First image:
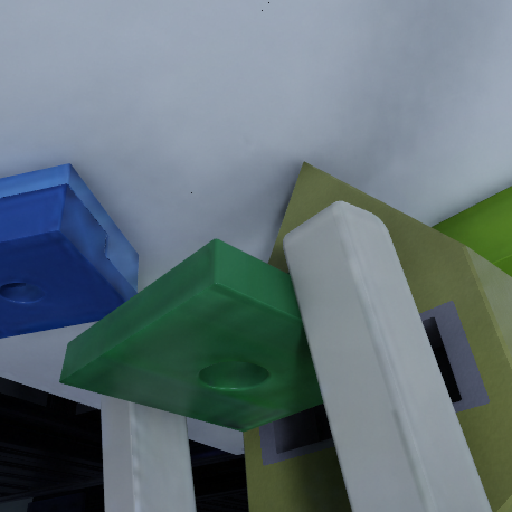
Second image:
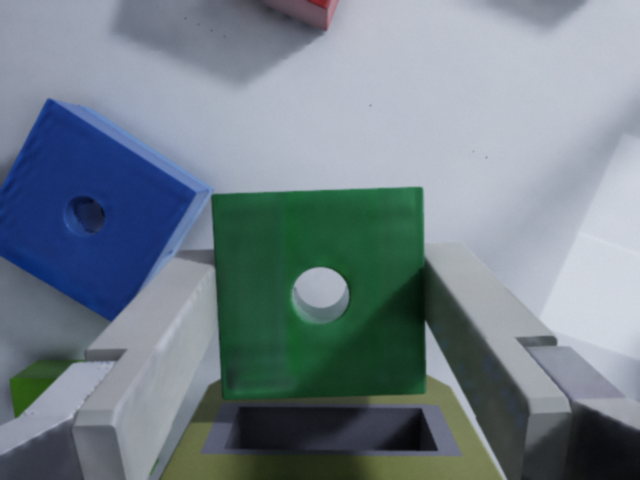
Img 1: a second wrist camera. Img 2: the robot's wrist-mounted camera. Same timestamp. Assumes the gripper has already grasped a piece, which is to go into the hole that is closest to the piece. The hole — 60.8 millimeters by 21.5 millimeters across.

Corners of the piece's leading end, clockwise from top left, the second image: (236, 373), (412, 367), (426, 394), (221, 400)
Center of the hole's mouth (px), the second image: (330, 427)
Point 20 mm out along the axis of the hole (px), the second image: (330, 366)
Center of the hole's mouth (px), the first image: (350, 389)
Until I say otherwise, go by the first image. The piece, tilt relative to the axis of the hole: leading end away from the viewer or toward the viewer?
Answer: Toward
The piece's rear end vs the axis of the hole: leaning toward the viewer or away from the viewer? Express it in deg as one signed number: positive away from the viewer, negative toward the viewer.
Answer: 4
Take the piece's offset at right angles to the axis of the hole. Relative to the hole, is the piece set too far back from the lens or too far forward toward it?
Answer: Too far back from the lens, 3.9 mm.
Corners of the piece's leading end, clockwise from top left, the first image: (242, 366), (395, 294), (414, 370), (244, 432)
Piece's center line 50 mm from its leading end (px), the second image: (318, 223)
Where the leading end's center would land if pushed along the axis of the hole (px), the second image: (323, 418)
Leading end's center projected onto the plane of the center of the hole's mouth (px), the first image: (341, 376)
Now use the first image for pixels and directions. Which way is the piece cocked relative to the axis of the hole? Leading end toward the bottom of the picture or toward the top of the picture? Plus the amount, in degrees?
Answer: Down, 3 deg
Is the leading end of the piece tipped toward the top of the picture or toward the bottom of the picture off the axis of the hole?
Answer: Down
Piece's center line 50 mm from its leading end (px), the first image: (167, 311)
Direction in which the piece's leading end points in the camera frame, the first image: [0.75, 0.43, 0.50]
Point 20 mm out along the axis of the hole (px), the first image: (304, 377)
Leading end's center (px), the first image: (314, 368)
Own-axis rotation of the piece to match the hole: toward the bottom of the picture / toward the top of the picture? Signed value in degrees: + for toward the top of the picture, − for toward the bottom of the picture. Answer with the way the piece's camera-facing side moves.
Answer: 0
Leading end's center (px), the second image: (323, 383)
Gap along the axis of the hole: 12.2 mm
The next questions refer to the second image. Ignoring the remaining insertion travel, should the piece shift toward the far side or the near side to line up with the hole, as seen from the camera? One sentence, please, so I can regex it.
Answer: It should shift toward the near side.
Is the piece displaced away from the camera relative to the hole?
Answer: Yes
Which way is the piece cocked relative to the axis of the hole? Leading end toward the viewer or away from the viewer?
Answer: Toward
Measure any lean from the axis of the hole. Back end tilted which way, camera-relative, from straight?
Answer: Away from the camera.
